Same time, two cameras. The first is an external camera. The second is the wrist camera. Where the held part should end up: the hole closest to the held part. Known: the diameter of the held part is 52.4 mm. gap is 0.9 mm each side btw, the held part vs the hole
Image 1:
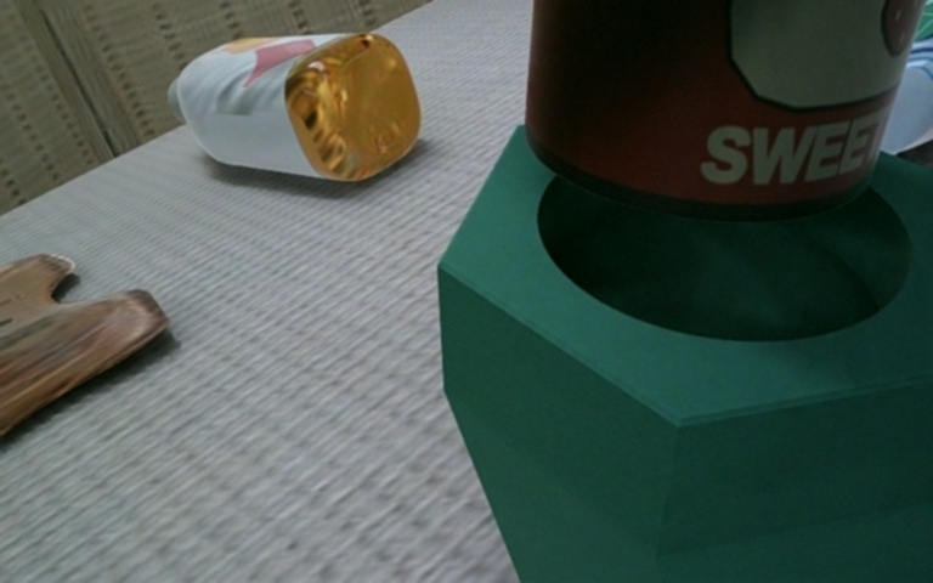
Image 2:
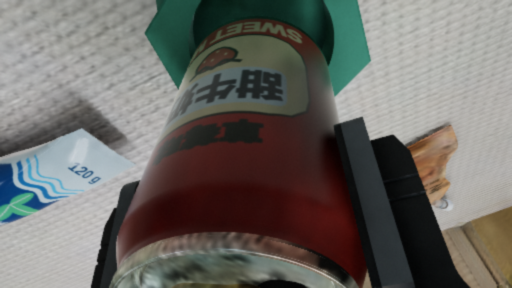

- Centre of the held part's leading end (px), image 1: (692, 143)
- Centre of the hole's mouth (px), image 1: (718, 221)
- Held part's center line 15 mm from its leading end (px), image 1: (709, 49)
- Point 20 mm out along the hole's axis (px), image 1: (740, 99)
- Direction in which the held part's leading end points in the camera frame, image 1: [-0.04, 0.84, 0.55]
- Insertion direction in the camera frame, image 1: [0.02, 0.78, 0.63]
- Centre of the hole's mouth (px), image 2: (261, 48)
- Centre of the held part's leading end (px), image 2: (258, 84)
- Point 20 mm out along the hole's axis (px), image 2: (264, 70)
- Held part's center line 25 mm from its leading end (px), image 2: (254, 123)
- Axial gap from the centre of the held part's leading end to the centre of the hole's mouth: 7 mm
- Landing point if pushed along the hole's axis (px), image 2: (258, 76)
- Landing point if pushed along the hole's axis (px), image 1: (686, 182)
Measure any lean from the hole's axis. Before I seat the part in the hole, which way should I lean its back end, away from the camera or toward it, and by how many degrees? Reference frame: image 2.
Toward the camera, by 3.5 degrees.
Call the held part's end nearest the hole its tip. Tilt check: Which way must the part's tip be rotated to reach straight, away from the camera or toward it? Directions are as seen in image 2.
The tip must be rotated 3.5° away from the camera.
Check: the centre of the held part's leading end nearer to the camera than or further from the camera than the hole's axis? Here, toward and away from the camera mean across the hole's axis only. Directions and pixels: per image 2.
Further
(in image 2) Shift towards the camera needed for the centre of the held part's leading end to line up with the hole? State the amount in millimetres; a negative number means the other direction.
11
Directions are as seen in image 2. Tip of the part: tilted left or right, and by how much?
Right by 5.5°
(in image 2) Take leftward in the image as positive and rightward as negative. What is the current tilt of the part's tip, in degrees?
-5.5°
